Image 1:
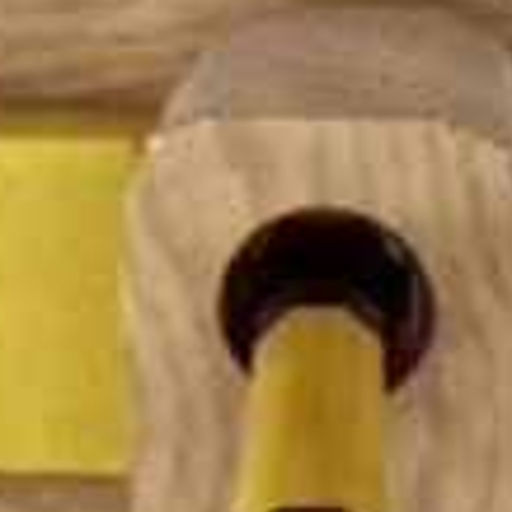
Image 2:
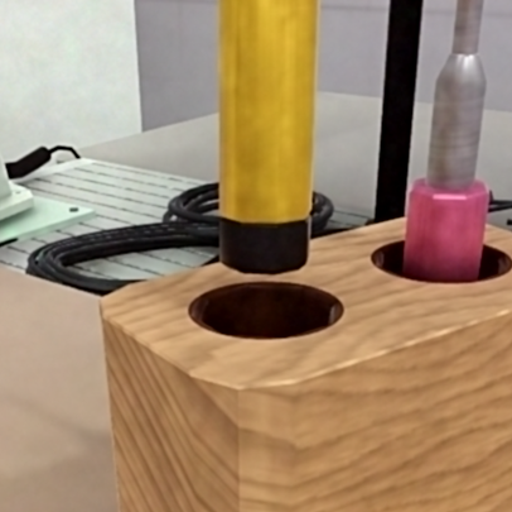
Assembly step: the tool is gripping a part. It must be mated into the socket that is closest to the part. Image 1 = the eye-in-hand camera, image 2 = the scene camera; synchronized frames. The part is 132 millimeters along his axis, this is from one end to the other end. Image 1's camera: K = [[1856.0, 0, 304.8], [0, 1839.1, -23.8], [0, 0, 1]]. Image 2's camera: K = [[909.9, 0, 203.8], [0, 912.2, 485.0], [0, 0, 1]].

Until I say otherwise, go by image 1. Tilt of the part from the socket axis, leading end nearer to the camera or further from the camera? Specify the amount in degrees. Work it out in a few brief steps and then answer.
If it were straight, the part would be seen about 22° from end-on
It's seen about 25° from end-on
Its tail end leans 25 - 22 = 3° further from the camera, so its leading end points nearer to the camera
So: 3 degrees nearer
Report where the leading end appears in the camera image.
(320, 331)
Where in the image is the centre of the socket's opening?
(325, 310)
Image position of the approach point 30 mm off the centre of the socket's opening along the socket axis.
(301, 423)
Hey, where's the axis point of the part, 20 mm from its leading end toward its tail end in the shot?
(317, 419)
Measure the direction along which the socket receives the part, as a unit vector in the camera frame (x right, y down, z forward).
[0.09, -0.19, 0.98]
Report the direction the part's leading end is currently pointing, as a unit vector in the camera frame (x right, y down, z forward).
[0.03, -0.25, 0.97]
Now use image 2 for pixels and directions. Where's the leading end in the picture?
(264, 265)
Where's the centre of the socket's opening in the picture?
(265, 308)
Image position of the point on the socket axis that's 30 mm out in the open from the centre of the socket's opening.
(267, 103)
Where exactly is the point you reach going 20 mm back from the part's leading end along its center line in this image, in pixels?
(267, 124)
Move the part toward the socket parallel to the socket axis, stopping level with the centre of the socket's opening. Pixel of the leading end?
(264, 308)
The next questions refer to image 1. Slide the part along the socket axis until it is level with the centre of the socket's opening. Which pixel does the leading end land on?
(325, 308)
